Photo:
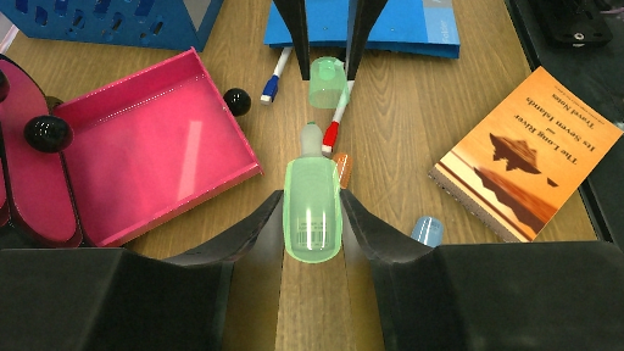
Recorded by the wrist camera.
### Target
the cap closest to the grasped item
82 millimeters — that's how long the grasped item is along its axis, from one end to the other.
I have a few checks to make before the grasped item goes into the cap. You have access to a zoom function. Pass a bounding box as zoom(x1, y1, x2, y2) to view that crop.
zoom(250, 70, 380, 200)
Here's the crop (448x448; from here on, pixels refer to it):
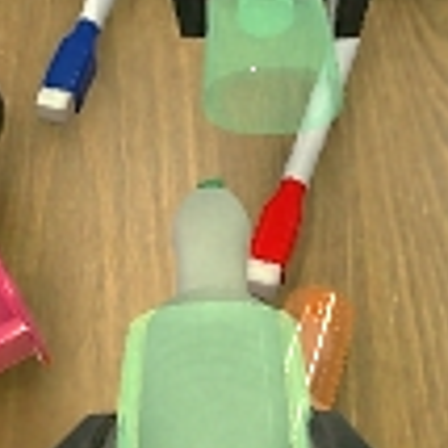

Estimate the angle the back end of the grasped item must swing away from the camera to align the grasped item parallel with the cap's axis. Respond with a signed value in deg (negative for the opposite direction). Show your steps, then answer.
If it were straight, the grasped item would be seen about 44° from end-on
It's seen about 42° from end-on
Its back end leans 44 - 42 = 2° nearer to the camera, so its leading end points further from the camera
So: 2

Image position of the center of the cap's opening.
[273, 102]

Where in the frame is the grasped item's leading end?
[210, 179]

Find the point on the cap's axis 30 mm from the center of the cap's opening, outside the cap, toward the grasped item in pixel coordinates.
[282, 225]

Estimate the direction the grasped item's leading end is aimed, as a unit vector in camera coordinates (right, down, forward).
[-0.01, -0.79, 0.61]

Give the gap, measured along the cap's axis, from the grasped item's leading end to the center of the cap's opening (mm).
17.6

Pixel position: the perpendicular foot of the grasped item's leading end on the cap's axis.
[278, 171]

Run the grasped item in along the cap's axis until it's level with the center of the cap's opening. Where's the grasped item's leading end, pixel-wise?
[209, 110]
